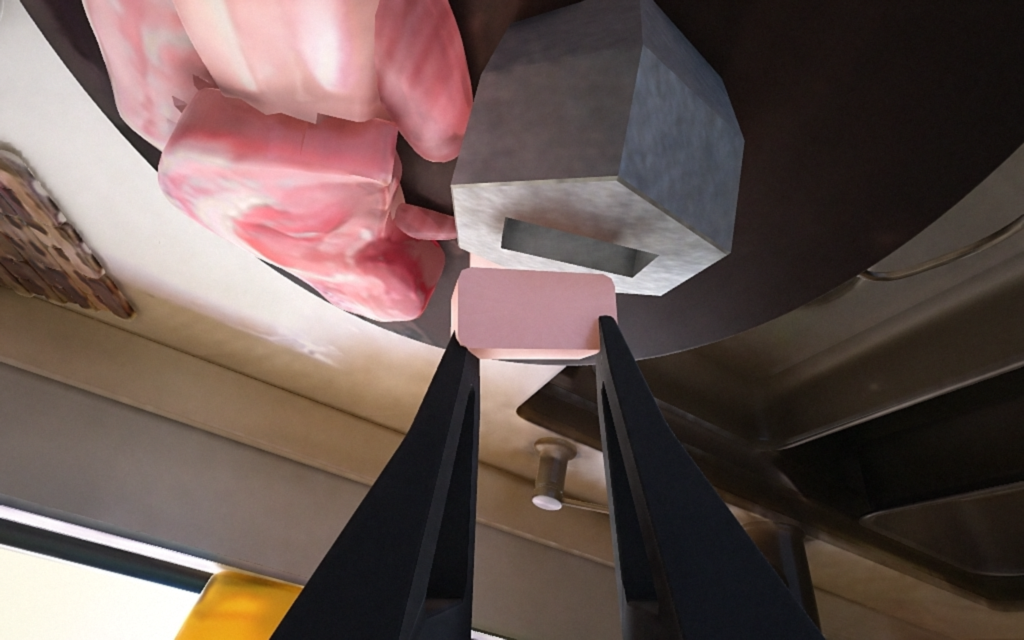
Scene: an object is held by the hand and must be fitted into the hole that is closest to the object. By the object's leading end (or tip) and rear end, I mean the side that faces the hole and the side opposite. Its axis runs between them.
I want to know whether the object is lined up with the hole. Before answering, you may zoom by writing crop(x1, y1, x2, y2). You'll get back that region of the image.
crop(380, 100, 780, 500)
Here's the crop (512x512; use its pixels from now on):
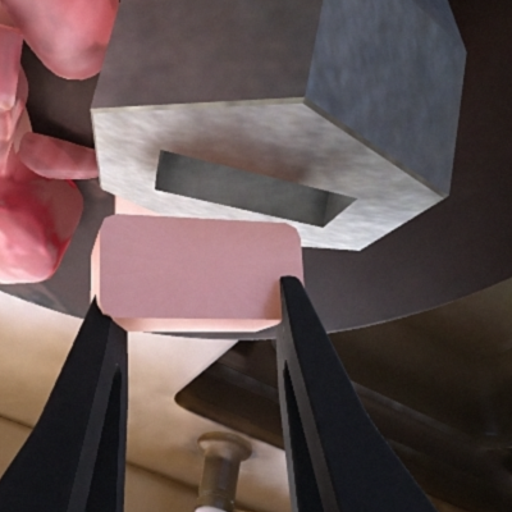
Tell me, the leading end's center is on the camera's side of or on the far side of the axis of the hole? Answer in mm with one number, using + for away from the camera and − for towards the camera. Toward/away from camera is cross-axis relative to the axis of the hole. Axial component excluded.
-2
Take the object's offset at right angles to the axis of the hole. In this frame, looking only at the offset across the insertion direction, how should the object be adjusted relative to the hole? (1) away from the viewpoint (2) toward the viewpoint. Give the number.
1
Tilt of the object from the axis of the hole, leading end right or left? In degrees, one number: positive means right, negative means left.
-14
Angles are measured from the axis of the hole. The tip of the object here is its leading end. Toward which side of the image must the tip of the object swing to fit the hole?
Right
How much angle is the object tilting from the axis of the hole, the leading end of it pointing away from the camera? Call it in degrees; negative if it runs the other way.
-1
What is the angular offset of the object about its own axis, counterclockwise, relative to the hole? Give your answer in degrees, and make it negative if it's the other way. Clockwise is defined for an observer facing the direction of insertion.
-8
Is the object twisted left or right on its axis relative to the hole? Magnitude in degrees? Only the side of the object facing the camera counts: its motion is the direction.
right, 8°
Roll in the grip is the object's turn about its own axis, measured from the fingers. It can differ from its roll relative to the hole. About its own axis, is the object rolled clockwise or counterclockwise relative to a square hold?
clockwise
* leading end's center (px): (190, 233)
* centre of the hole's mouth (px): (247, 193)
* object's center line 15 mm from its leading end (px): (192, 305)
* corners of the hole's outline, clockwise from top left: (159, 149), (358, 197), (321, 229), (154, 189)
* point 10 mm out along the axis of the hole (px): (238, 237)
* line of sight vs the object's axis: 73°
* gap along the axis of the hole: 12 mm
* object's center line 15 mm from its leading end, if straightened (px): (174, 304)
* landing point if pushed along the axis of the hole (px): (202, 179)
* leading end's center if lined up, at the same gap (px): (237, 246)
